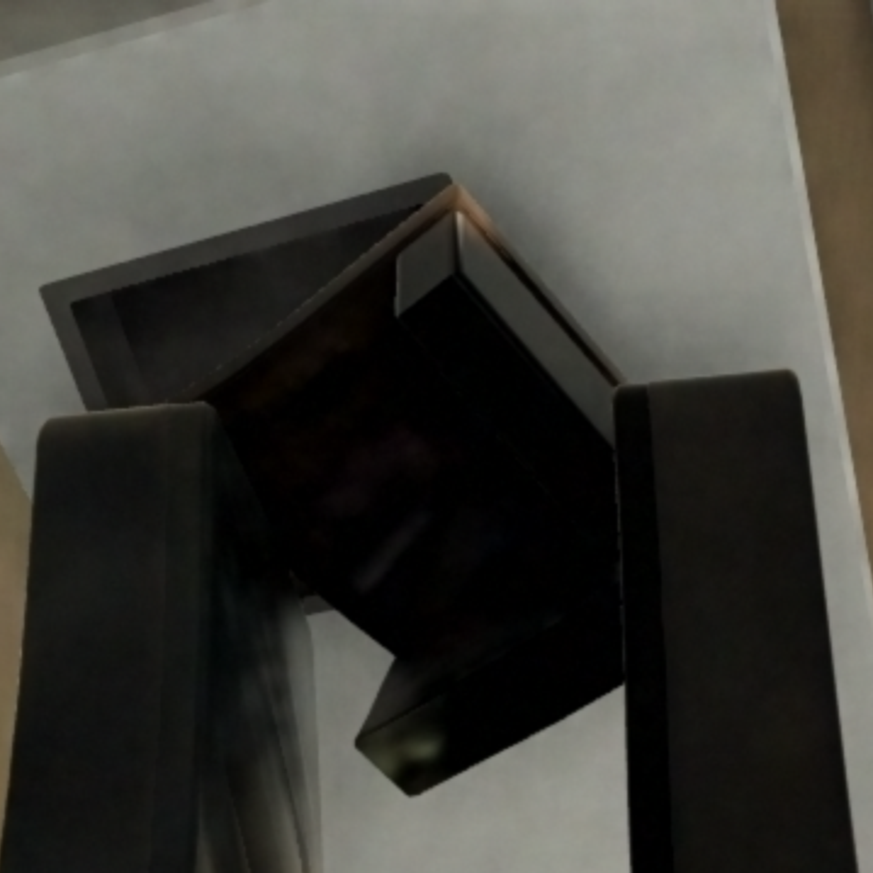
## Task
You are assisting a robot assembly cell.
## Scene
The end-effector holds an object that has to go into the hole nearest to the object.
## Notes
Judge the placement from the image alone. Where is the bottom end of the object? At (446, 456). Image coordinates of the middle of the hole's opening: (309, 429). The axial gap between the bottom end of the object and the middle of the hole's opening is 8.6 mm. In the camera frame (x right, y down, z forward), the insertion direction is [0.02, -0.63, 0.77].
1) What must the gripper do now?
Swing the object's rear end 6 deg away from the viewer, pivoting on its leading end. Turn it 23 deg clockwise, as seen from its rear end. Move the object 6 mm to the left and 5 mm away from the viewer. Then guide it straight in.

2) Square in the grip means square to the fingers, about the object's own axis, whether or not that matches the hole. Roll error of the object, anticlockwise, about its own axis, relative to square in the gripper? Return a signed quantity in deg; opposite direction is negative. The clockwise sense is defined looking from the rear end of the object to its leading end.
30

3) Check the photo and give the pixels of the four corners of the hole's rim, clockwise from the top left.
(52, 299), (432, 202), (542, 547), (209, 617)

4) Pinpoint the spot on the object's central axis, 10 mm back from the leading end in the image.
(448, 596)

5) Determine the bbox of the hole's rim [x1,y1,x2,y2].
[52, 202, 542, 617]

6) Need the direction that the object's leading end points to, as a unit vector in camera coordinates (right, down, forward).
[0.05, -0.55, 0.83]

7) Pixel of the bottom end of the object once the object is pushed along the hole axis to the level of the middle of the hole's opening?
(440, 342)

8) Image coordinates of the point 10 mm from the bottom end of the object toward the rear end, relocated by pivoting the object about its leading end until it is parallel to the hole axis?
(454, 615)
